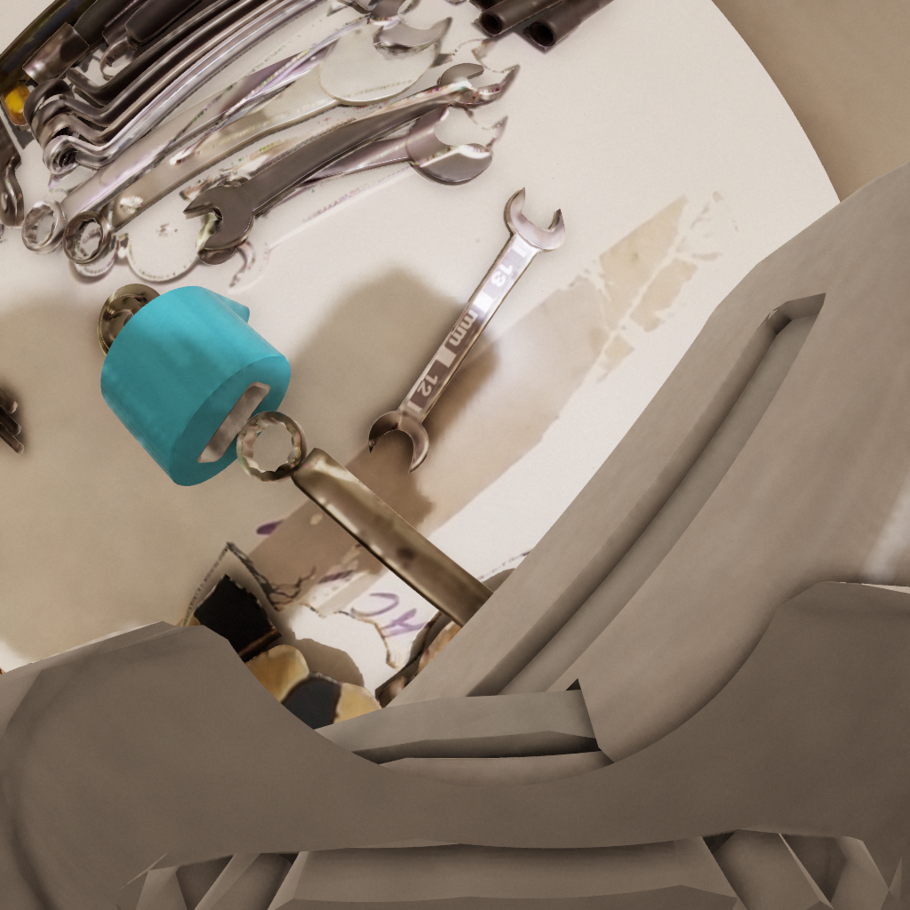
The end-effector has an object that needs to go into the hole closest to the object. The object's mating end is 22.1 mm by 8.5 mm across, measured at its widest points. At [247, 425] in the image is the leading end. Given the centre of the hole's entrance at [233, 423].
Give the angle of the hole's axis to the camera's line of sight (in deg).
67 deg
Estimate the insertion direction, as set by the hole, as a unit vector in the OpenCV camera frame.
[-0.77, -0.64, -0.01]
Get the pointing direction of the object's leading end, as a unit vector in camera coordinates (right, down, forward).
[-0.78, -0.62, 0.06]
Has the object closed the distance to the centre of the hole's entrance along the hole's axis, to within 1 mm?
Yes
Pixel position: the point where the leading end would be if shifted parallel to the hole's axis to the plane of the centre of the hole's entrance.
[246, 424]
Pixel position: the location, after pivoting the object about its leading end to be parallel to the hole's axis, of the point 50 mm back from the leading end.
[364, 530]
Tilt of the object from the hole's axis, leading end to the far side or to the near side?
Far side
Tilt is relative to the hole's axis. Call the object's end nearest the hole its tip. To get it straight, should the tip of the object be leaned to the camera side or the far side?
Lean it 5° to the camera side.
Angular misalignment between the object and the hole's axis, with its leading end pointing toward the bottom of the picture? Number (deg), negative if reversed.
0
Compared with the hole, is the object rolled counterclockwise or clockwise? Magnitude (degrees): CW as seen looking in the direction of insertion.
Clockwise, 8 deg
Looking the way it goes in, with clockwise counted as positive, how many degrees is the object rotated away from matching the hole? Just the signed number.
+8
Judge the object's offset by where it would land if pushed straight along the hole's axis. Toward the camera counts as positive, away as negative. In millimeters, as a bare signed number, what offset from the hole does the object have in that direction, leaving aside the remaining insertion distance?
-8.9
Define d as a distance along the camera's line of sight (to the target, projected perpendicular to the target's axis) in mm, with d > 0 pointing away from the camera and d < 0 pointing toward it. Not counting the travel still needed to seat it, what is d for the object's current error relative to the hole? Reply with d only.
8.9
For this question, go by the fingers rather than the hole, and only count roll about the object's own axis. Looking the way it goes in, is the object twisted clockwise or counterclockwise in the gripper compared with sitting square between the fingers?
It's twisted clockwise in the gripper.
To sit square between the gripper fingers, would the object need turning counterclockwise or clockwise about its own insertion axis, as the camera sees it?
Counterclockwise
